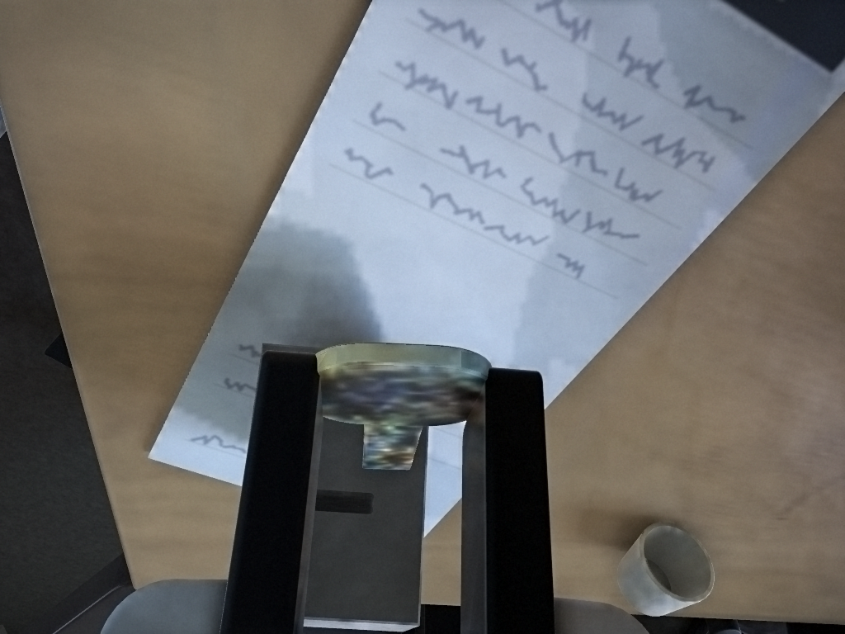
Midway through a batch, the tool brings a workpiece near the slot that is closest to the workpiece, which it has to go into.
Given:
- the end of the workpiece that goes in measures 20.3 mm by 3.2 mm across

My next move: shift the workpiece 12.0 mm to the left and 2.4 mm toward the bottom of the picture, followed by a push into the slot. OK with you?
Not yet. Roll the workpiece 2° clockwise, as seen from its rear end. Then make that move, and guide it straight in.
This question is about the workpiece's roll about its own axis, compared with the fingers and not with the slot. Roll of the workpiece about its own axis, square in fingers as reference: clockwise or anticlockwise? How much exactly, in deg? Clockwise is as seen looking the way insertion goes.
2° anticlockwise
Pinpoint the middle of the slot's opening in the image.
(321, 500)
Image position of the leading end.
(386, 460)
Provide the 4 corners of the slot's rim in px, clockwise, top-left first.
(270, 486), (374, 493), (372, 514), (267, 507)
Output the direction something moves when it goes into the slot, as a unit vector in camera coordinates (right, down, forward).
[-0.10, 0.40, 0.91]
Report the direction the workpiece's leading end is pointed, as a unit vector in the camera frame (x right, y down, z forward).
[-0.09, 0.40, 0.91]
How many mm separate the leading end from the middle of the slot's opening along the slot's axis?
Unclear from nearly end-on: probably 20 to 38 mm. A side view would help.
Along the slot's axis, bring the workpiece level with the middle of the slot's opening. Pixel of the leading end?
(379, 490)
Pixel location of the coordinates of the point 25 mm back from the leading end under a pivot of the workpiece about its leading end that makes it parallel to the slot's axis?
(395, 422)
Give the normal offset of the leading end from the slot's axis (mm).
12.3
